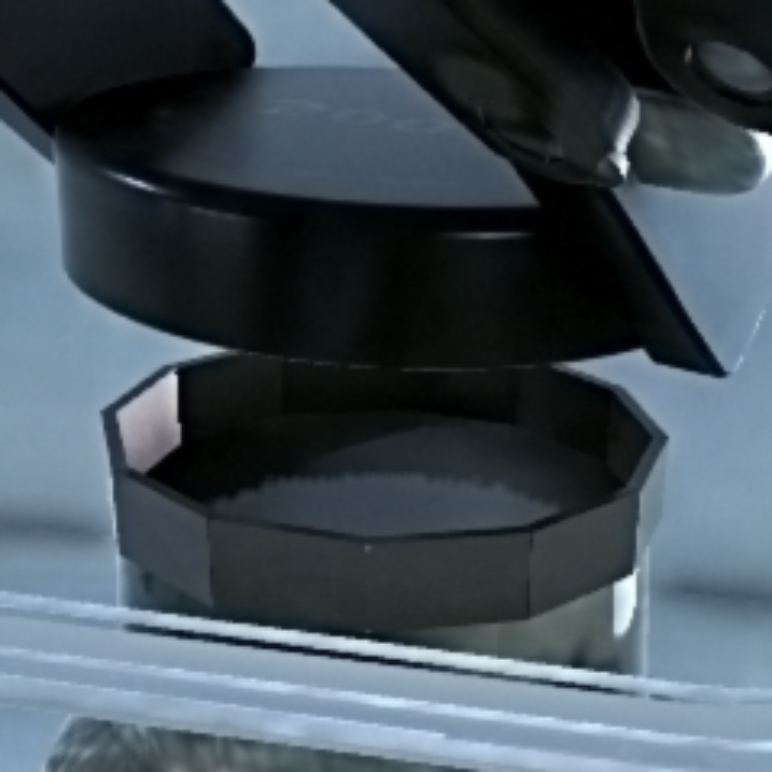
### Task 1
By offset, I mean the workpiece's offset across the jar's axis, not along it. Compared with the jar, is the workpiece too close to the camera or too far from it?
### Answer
Too far
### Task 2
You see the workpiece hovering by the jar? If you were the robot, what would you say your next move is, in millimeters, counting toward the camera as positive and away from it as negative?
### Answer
+1.7 mm
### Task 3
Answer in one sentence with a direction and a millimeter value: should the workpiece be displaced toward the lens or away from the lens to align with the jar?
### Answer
It should be displaced 1.7 mm toward the lens.
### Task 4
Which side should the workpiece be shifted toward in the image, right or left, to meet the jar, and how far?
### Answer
Left, 1.1 mm
